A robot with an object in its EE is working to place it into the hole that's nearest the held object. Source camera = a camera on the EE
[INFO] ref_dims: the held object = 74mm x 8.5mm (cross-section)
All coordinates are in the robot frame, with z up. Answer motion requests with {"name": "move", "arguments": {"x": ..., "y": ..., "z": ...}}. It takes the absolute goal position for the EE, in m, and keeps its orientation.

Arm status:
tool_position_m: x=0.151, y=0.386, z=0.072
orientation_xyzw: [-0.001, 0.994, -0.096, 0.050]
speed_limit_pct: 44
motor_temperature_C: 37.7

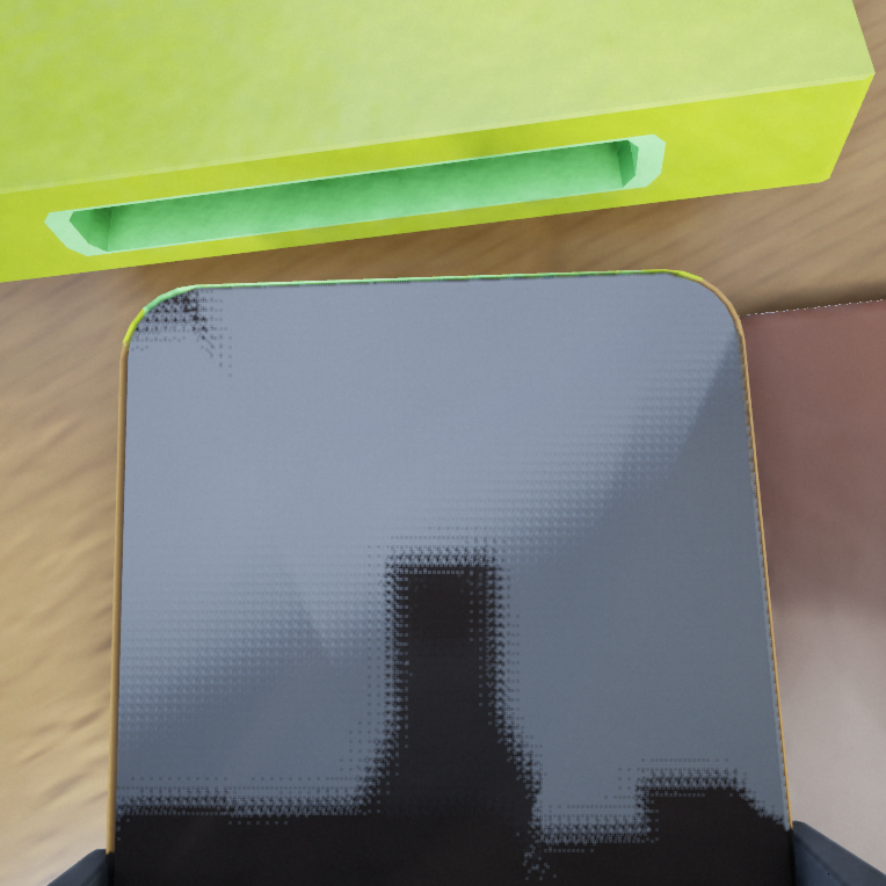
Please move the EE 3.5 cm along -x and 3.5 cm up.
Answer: {"name": "move", "arguments": {"x": 0.116, "y": 0.386, "z": 0.107}}
